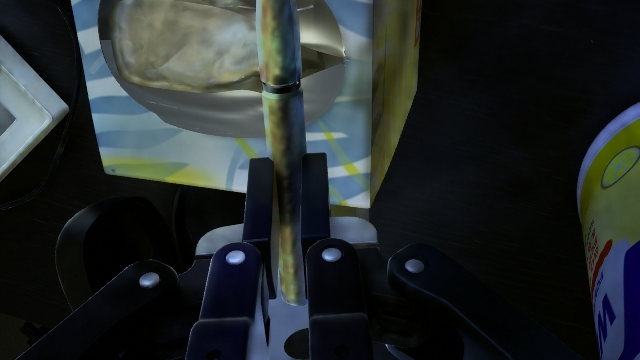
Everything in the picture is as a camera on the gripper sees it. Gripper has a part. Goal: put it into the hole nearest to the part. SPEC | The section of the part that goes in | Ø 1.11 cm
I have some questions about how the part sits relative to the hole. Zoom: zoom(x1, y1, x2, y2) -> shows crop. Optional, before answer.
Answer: zoom(200, 130, 430, 360)
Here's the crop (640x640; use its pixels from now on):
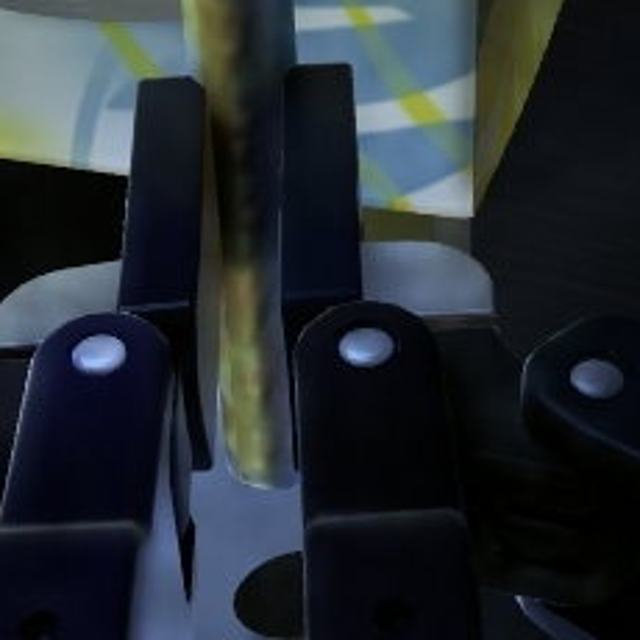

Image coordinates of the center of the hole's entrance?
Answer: (299, 592)

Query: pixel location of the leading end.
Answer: (274, 463)

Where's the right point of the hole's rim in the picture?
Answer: (364, 576)

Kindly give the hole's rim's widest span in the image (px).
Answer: 134 px

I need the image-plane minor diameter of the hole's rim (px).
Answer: 85 px

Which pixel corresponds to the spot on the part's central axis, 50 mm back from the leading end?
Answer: (244, 91)

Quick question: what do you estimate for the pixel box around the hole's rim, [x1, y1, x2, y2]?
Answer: [233, 549, 365, 638]

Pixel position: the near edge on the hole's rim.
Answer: (308, 635)

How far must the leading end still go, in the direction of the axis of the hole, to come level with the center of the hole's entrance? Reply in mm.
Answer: 16.9 mm

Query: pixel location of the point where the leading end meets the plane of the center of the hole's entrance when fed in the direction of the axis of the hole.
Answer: (299, 577)

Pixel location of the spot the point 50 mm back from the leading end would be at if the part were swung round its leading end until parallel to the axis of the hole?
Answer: (187, 75)

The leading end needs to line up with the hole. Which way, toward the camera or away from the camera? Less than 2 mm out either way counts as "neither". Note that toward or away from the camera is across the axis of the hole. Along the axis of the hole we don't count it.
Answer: toward

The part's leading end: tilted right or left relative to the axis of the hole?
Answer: left

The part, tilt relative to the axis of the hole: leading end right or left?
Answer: left

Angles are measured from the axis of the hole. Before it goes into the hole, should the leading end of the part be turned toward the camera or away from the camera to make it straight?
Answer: toward

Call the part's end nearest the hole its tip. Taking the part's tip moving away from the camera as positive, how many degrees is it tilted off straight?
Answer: 7°

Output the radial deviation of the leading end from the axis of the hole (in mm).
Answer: 2.8 mm
